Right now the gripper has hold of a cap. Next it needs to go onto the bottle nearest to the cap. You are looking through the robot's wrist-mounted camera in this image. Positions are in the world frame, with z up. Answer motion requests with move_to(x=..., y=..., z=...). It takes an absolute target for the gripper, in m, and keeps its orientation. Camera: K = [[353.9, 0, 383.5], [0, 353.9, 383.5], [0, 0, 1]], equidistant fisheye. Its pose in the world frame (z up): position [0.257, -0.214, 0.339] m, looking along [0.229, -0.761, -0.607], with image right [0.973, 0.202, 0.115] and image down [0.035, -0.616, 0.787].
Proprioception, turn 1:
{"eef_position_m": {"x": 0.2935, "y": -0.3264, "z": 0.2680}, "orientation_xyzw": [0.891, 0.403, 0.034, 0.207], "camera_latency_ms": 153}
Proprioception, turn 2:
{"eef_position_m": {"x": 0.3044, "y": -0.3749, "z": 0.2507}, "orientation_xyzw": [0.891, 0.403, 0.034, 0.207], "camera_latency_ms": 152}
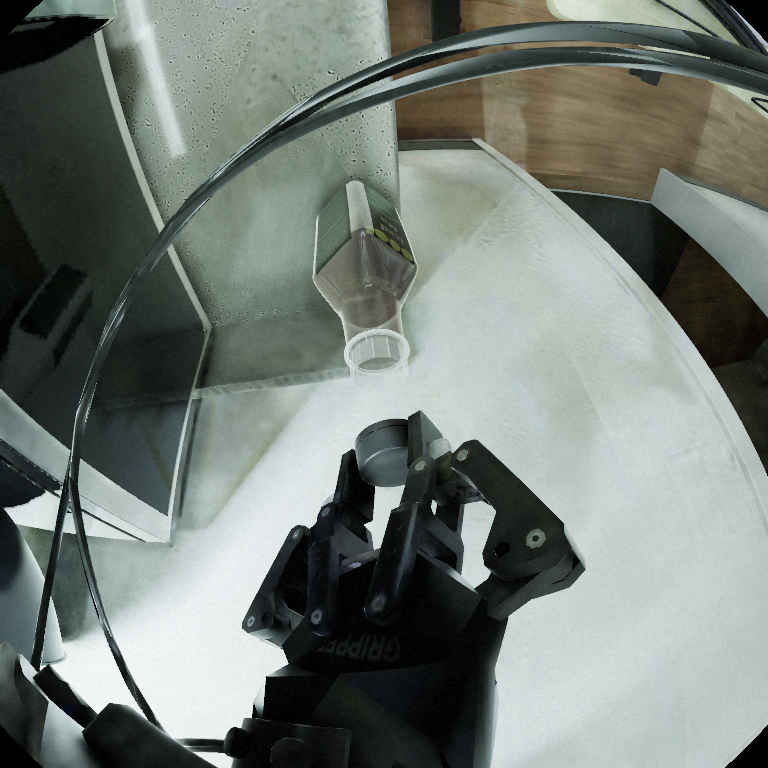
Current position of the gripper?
{"x": 0.3044, "y": -0.3749, "z": 0.2507}
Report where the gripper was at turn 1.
{"x": 0.2935, "y": -0.3264, "z": 0.2680}
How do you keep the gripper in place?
move_to(x=0.3044, y=-0.3749, z=0.2507)
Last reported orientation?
[0.891, 0.403, 0.034, 0.207]
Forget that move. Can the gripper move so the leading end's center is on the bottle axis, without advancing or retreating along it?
move_to(x=0.3010, y=-0.3643, z=0.2507)
